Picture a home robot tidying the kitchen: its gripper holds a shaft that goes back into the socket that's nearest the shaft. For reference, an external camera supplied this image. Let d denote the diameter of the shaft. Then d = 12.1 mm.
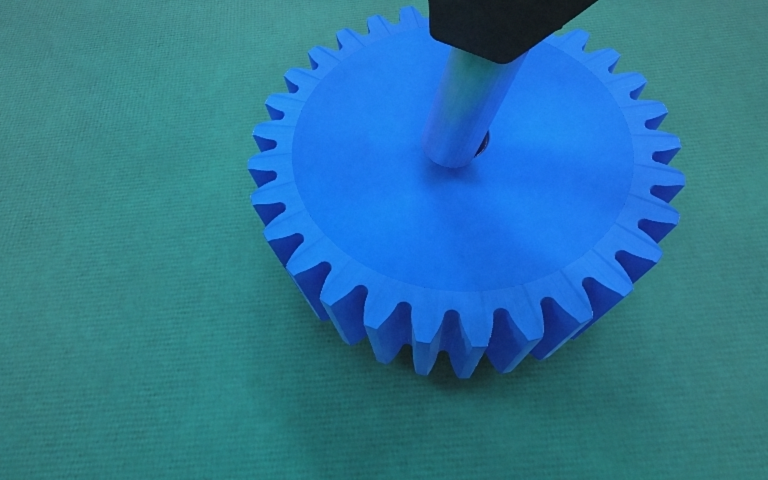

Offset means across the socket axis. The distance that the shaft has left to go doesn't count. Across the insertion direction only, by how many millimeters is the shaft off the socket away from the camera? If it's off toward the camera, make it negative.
-7.0 mm

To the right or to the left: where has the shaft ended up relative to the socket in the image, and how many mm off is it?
To the left, 1.7 mm

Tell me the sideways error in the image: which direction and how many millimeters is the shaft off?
Left, 1.7 mm

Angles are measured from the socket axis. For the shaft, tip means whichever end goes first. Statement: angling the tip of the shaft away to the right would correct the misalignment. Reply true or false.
true

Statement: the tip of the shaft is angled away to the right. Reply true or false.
false

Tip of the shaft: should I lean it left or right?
Right.

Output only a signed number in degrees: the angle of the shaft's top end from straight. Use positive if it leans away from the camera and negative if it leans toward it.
3.5

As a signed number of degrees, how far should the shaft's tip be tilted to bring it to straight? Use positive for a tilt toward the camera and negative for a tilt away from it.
-3.5°
